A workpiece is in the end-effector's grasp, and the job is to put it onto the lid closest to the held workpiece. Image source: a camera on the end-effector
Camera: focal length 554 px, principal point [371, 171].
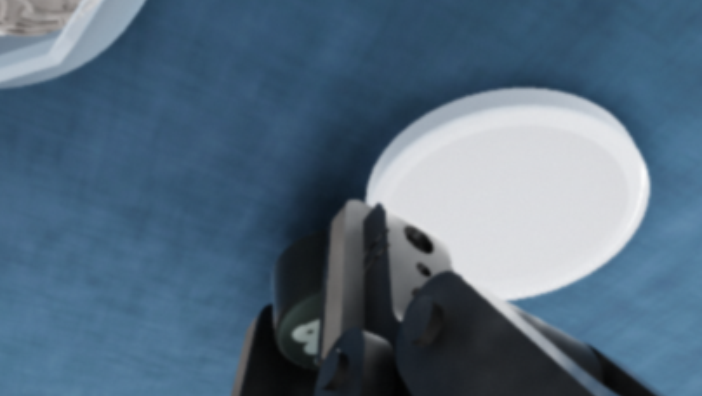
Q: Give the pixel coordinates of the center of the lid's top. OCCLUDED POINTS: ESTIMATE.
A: [504, 221]

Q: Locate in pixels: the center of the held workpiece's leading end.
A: [335, 273]

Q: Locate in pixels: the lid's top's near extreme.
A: [512, 108]

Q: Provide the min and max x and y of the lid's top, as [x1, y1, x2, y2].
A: [366, 108, 650, 302]

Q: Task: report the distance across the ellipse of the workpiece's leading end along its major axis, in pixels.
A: 128

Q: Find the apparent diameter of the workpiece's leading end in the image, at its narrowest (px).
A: 86

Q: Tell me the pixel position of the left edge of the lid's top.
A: [366, 232]

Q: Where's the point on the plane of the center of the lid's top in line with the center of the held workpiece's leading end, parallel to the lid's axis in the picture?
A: [336, 252]

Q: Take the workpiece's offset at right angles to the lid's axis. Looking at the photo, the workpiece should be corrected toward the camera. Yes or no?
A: Yes

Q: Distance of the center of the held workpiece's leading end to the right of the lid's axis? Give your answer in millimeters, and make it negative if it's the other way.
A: -37.7

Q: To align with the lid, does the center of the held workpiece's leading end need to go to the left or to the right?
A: Right

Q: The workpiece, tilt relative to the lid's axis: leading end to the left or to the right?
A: Left

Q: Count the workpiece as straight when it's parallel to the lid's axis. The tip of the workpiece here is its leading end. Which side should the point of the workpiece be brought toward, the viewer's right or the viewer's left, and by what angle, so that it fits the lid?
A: The viewer's right, 11°

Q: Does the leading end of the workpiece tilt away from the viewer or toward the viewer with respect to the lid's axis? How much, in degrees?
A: 3° away

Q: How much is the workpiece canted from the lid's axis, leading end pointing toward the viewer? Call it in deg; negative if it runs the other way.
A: -3
